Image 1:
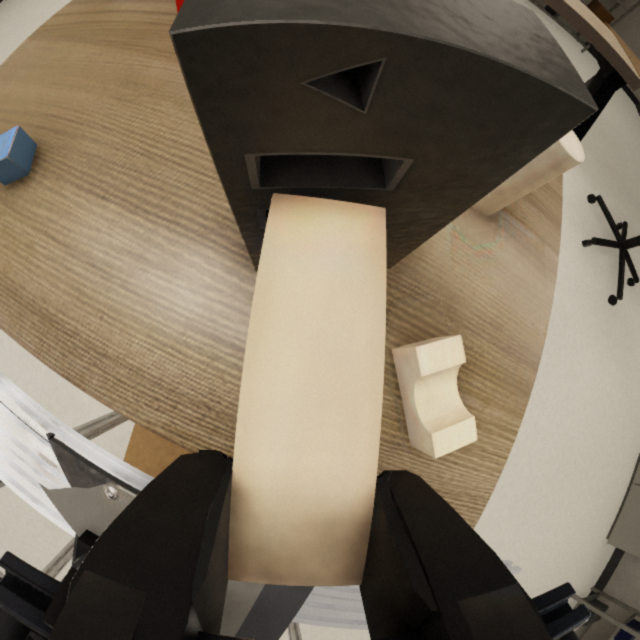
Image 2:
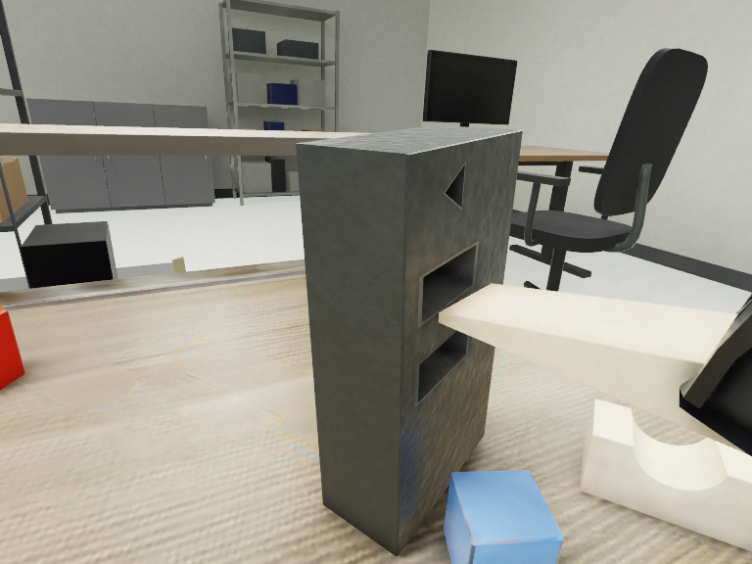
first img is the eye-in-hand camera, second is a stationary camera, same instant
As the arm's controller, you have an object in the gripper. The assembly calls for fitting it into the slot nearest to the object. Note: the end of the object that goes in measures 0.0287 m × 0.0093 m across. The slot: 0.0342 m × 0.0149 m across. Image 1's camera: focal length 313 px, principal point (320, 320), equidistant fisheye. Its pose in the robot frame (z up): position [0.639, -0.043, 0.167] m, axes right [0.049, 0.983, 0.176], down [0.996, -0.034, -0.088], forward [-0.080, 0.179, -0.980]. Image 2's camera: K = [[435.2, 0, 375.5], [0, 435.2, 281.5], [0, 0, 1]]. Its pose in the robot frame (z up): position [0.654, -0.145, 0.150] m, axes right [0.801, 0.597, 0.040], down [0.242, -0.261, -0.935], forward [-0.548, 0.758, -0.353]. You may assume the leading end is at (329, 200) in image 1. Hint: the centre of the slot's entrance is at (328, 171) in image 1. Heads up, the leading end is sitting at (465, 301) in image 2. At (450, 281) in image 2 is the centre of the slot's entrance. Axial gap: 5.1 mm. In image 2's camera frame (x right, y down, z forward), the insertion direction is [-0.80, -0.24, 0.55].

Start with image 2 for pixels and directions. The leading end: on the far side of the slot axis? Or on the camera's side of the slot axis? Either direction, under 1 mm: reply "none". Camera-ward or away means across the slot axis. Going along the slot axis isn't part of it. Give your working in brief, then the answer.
Image 2: leading end at (465, 301), slot at (450, 281)
Image 1: leading end at (329, 200), slot at (328, 171)
Let g be the gap along the axis, d the offset away from image 2's camera, and s the offset downward in image 2
s ≈ 4.9 mm
In image 2 it looks 6.0 mm out along the axis: 0.91 g + 0.4 d - 0.01 s = 6.0
In image 1 it looks -0.2 mm across the axis (right is positive): 0.8 d - 0.59 s = -0.2
Solving: g = 5.2 mm, d = 3.4 mm
Answer: far side

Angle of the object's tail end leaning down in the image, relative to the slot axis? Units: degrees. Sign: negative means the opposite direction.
-2

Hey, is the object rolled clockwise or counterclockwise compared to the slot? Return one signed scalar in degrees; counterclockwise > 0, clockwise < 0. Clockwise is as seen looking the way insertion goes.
-1

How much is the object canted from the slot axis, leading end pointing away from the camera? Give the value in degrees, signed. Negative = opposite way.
11

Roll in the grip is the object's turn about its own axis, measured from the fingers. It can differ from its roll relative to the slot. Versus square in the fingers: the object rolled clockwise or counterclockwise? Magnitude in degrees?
0°
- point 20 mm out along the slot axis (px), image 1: (333, 248)
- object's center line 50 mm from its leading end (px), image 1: (309, 406)
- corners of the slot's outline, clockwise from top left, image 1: (254, 155), (404, 160), (386, 188), (259, 187)
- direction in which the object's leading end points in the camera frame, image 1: [0.09, -0.97, 0.21]
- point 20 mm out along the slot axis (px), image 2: (512, 297)
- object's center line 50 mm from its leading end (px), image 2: (642, 346)
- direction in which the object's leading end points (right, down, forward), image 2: [-0.69, -0.18, 0.70]
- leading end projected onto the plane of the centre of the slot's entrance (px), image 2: (450, 297)
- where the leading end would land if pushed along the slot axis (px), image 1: (328, 183)
